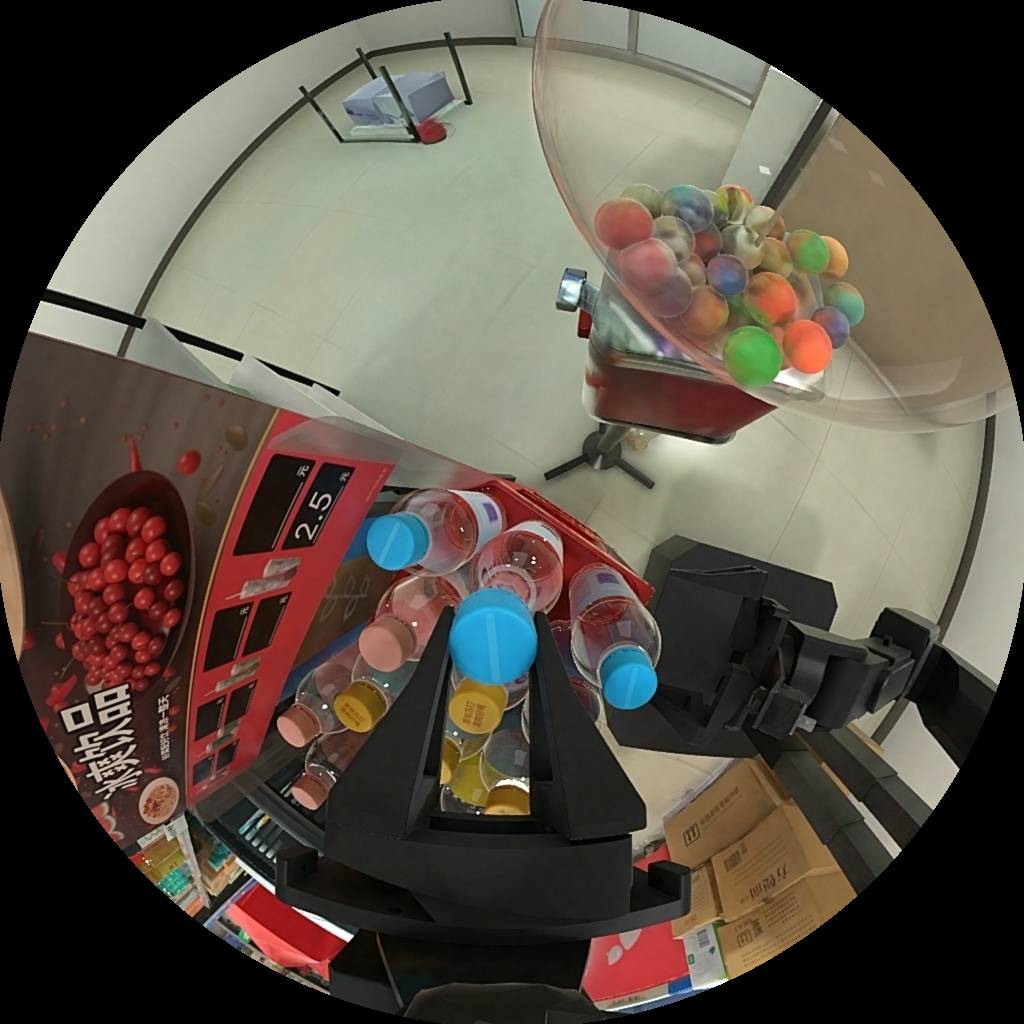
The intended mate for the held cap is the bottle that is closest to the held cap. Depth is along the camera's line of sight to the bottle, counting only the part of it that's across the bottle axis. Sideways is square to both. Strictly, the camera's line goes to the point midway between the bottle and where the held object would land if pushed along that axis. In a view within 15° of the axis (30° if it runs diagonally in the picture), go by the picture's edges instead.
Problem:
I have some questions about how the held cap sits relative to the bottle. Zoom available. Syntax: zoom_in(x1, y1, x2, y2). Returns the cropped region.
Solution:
zoom_in(420, 520, 580, 680)
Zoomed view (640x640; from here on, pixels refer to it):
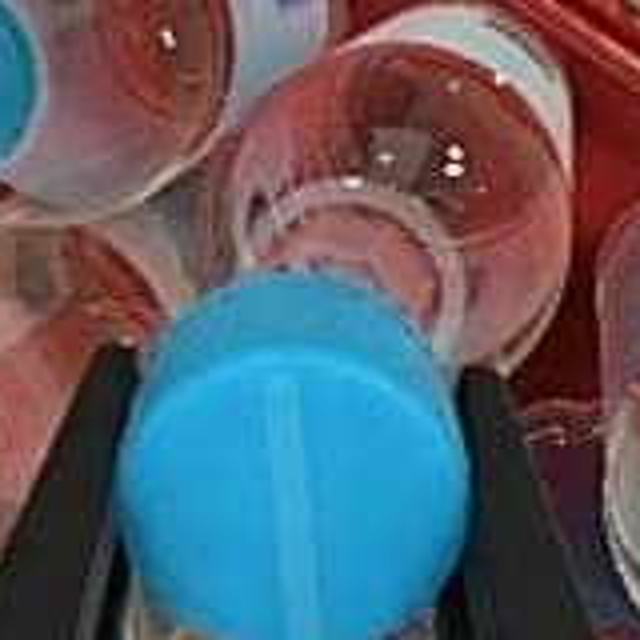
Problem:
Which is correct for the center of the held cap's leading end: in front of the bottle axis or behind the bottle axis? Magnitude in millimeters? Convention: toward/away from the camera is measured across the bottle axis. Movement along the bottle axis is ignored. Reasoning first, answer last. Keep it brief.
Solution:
Leading end at x=293, y=423, bottle at x=324, y=333
Gap along the axis ≈ 42.2 mm
Pushed straight on, it lands at x=360, y=305
Its miss has a component of 42.3 px toward the viewer
Scale that way ≈ 7.74 px/mm
Offset = 42.3 / 7.74 = 5.5 mm
Answer: In front, 5.5 mm
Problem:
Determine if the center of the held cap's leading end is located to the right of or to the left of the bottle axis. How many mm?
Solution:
Right, 1.9 mm
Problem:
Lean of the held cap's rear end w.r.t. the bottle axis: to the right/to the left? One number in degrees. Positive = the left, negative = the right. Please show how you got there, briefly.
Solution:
Leading end at x=293, y=423
20 mm back along its center line: x=292, y=513
If it were straight, that would be at x=245, y=507
The difference has a component of 43.2 px to the right
At about 12.54 px/mm, that's 43.2 / 12.54 = 3.4 mm
Its rear end leans asin(3.4 / 20) = 10° that way, so its leading end points to the left
Answer: -10
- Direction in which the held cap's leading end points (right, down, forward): [-0.05, -0.05, 1.00]
